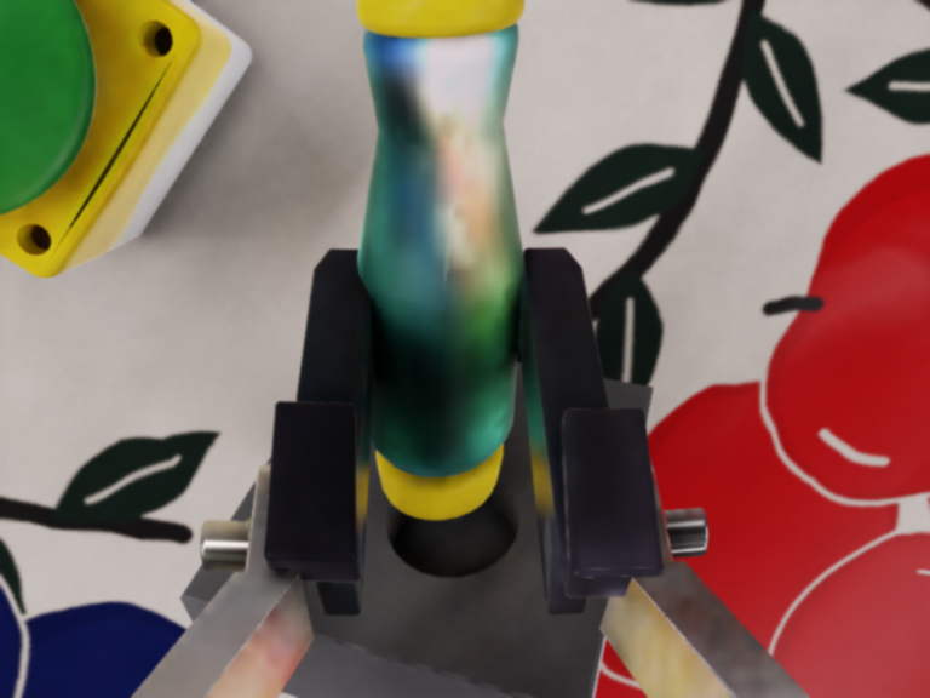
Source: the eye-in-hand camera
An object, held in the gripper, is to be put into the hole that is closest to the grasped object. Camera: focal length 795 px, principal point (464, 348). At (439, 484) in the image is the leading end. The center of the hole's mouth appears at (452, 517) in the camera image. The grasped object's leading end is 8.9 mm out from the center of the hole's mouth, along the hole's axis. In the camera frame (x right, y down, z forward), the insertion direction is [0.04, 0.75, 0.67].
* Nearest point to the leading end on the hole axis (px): (450, 490)
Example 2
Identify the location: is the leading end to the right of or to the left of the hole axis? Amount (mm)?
Left, 2.1 mm
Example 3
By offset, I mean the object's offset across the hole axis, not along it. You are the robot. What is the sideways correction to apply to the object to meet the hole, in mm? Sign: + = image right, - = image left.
+2.1 mm
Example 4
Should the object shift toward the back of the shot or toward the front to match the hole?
Toward the front
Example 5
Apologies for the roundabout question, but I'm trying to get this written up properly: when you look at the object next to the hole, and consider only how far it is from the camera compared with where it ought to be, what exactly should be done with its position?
Move it closer to the camera
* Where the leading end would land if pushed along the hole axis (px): (442, 511)
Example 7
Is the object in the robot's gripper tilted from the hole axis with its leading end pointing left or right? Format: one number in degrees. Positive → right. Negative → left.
-1
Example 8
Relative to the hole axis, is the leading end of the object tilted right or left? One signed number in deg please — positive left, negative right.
+1
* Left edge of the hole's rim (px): (384, 523)
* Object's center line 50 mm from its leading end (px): (425, 259)
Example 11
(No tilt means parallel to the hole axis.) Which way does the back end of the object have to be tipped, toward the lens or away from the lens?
Toward the lens
